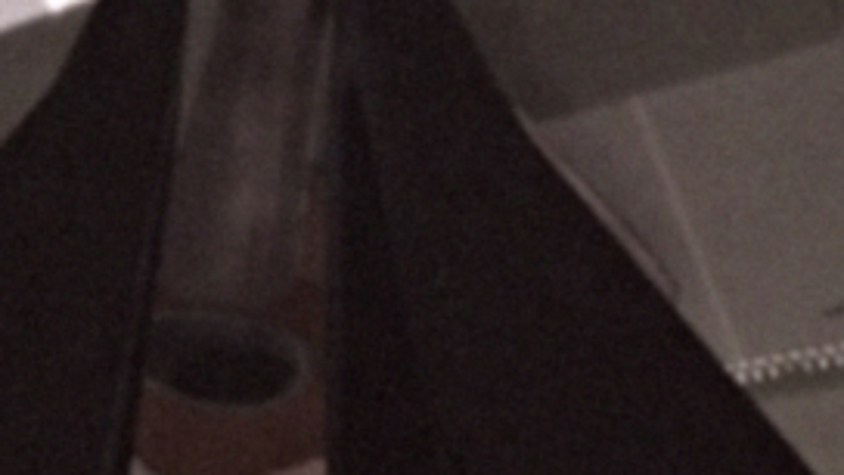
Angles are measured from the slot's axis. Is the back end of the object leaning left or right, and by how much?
Right, 10°
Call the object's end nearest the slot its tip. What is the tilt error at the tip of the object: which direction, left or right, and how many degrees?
Left, 10°
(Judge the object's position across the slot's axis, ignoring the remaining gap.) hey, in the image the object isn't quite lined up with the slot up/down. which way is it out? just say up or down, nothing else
up
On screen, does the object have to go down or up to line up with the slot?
Down
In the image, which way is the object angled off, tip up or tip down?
Tip down
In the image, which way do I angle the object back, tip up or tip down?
Tip up
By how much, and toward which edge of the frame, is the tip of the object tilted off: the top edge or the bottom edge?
22° toward the bottom edge
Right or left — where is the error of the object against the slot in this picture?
Right
